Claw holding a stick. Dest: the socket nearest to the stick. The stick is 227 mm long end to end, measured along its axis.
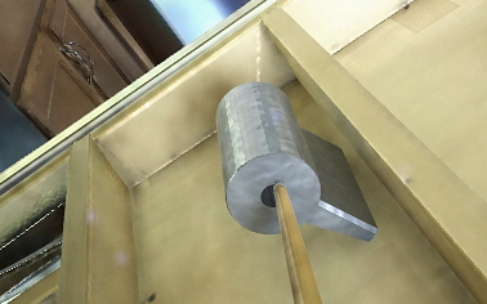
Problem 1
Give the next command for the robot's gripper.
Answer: Shift the stick 2.0 mm left and 3.8 mm to the far side. Then slide it straight in.

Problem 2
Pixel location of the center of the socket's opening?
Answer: (273, 196)

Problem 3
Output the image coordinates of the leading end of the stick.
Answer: (279, 187)

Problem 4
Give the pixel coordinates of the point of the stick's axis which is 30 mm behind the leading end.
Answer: (296, 258)

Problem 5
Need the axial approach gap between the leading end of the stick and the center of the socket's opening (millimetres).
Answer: 2.6 mm

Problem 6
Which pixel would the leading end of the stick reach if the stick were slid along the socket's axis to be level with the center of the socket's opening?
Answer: (278, 182)
